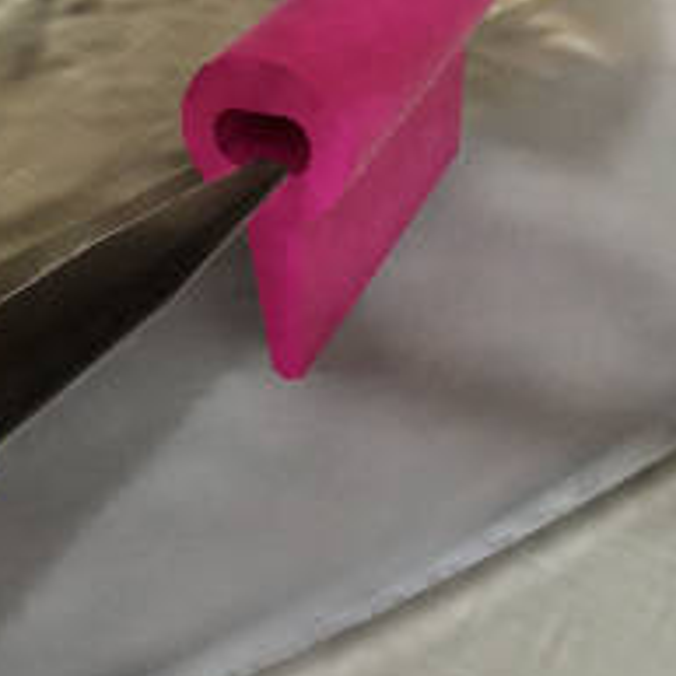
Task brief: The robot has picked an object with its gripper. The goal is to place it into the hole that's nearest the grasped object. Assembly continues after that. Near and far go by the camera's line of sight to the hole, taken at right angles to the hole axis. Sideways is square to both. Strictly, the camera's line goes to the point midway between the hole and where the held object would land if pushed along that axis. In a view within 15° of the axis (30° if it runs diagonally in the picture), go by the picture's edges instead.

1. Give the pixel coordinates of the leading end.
(272, 167)
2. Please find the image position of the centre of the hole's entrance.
(261, 142)
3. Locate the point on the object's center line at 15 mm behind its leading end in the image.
(139, 266)
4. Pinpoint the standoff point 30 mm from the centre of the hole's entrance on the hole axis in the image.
(26, 382)
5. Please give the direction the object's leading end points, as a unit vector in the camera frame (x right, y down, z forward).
[0.60, -0.45, 0.66]
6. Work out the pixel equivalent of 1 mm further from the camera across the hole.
9.8
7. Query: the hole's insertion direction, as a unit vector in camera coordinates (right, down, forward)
[0.52, -0.54, 0.67]
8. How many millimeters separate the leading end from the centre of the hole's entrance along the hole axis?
6 mm
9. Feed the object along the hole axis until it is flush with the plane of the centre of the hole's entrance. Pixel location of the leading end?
(309, 126)
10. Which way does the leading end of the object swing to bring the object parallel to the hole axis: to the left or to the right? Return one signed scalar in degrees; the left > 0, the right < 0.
7
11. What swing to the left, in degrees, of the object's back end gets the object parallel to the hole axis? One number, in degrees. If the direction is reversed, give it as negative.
-7
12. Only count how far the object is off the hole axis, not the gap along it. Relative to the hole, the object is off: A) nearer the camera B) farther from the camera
A
